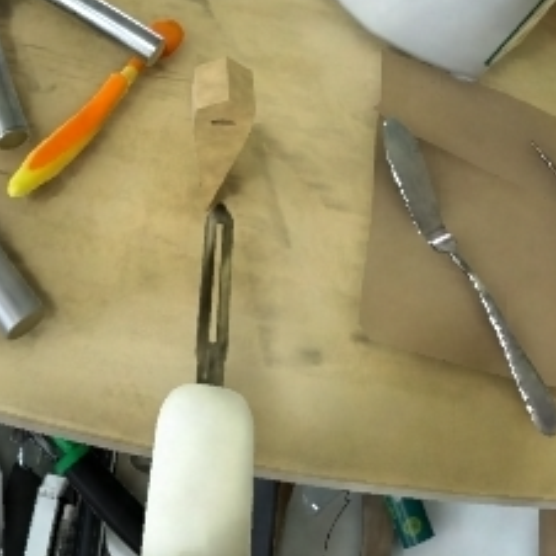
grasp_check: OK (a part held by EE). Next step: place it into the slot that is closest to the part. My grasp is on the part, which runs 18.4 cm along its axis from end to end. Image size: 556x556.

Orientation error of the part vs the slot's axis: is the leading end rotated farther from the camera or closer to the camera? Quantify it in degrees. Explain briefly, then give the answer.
If it were straight, the part would be seen about 57° from end-on
It's seen about 53° from end-on
Its tail end leans 57 - 53 = 4° closer to the camera, so its leading end points farther from the camera
So: farther, 4°
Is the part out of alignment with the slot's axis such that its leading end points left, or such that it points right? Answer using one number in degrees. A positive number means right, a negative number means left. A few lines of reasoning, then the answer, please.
Leading end at (221, 202)
50 mm back along its center line: (210, 331)
If it were straight, that would be at (226, 336)
The difference has a component of 16.2 px left
At about 3.19 px/mm, that's 16.2 / 3.19 = 5.1 mm
Its tail end leans asin(5.1 / 50) = 6° that way, so its leading end points right
So: 6
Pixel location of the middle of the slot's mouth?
(223, 122)
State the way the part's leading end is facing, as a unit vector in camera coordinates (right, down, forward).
[0.06, -0.85, 0.52]
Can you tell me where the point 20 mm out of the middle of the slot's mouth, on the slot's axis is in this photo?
(225, 162)
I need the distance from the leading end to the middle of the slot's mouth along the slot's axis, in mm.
41.4 mm
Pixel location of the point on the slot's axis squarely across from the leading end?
(227, 209)
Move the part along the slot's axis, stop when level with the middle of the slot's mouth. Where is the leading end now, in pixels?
(218, 114)
